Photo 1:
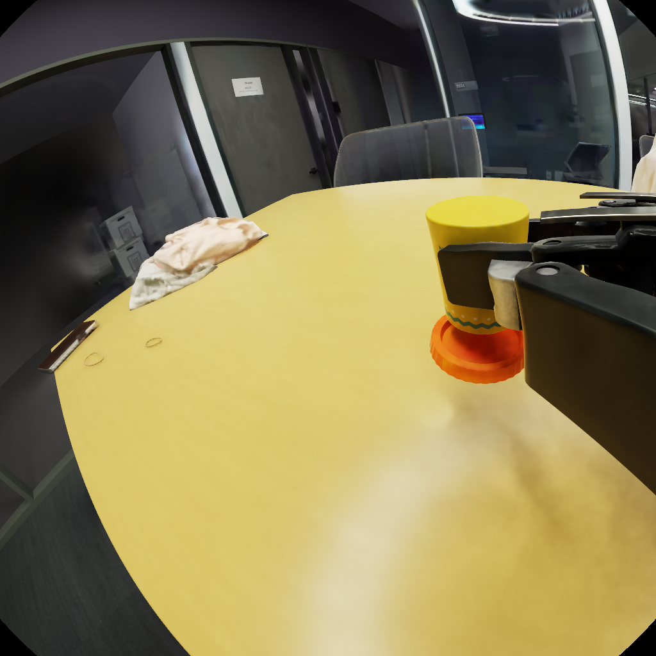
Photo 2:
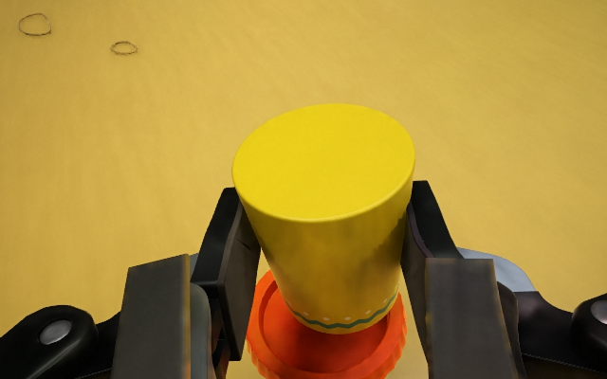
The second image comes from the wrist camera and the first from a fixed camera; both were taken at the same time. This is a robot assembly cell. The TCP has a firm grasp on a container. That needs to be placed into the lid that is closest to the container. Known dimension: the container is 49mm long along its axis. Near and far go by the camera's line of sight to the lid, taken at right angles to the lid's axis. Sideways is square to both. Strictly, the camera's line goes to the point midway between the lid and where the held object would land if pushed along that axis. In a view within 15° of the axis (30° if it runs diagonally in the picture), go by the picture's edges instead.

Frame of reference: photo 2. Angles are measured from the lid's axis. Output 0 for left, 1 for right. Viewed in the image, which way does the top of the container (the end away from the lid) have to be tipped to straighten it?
1

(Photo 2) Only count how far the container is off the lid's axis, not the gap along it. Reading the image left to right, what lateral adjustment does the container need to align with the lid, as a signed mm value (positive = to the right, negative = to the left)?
-6 mm

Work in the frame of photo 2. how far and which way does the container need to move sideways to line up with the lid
6 mm left

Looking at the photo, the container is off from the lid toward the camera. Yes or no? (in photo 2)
No

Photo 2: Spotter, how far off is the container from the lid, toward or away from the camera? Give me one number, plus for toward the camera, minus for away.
-4 mm

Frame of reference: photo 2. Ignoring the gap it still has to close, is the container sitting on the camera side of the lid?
No
